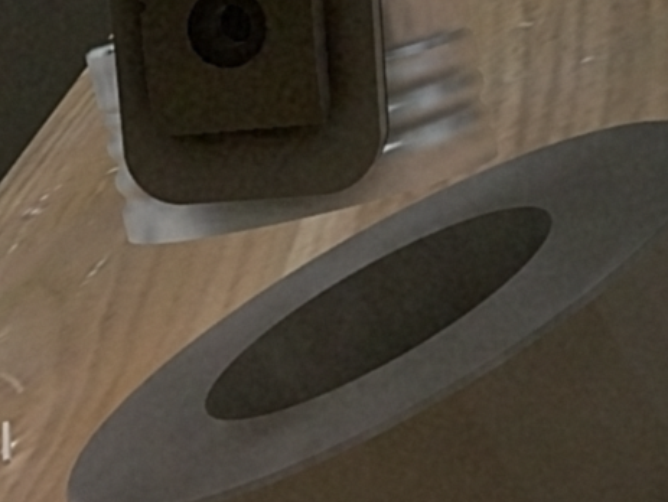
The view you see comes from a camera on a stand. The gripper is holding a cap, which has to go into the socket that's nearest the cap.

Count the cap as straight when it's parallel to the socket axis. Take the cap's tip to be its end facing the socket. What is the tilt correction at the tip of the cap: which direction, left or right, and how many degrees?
Right, 17°
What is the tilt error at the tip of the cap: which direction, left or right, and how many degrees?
Left, 17°
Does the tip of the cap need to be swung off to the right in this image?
Yes.
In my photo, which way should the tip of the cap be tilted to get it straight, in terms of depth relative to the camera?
Away from the camera
